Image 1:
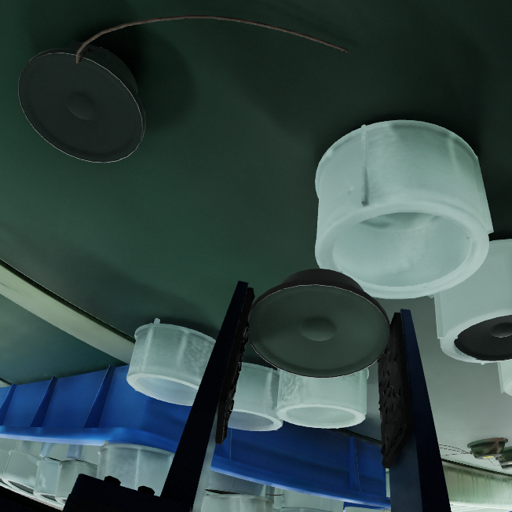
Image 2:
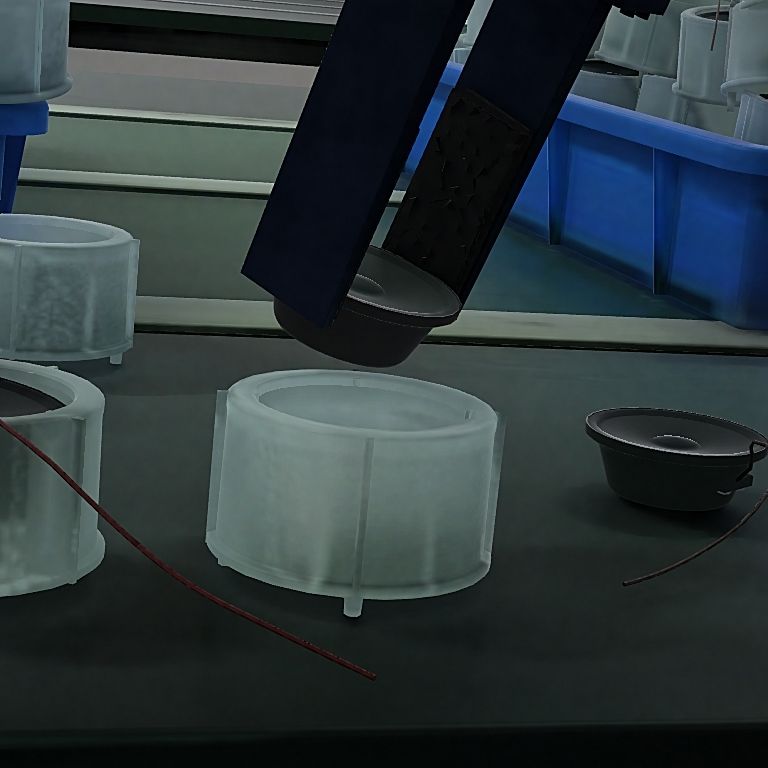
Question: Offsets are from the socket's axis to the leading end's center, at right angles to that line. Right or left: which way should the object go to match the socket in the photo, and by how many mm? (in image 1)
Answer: Right, 30.0 mm

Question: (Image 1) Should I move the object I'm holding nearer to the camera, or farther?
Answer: I should move it nearer.

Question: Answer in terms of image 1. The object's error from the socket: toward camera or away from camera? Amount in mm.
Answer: Away from camera, 19.8 mm.

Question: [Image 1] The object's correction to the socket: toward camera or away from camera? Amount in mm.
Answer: Toward camera, 19.8 mm.

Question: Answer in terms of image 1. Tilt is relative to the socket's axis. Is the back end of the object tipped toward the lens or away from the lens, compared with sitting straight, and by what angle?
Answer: Toward the lens, 16°
